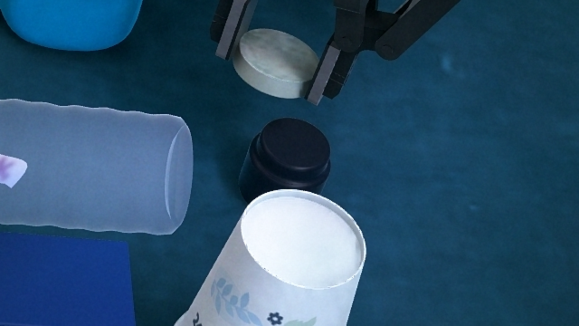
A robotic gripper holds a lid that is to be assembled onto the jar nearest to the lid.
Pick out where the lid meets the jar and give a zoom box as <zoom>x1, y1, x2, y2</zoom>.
<zoom>110, 0, 400, 290</zoom>
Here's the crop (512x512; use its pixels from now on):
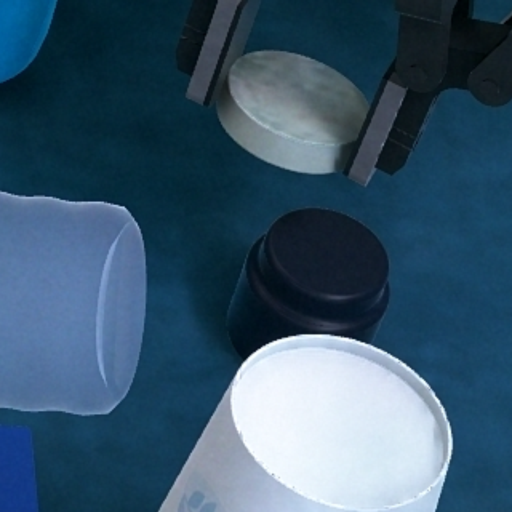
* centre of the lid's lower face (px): (288, 126)
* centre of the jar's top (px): (329, 251)
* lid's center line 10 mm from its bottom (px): (300, 97)
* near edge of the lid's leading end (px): (272, 166)
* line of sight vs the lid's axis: 57°
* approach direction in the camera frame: [-0.26, 0.68, 0.69]
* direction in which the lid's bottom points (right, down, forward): [-0.32, 0.75, 0.58]
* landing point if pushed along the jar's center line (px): (260, 204)
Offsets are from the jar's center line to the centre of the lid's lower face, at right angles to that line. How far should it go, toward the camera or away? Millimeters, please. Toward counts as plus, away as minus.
+7.8 mm
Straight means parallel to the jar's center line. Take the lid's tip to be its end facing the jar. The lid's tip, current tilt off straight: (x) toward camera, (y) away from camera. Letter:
x
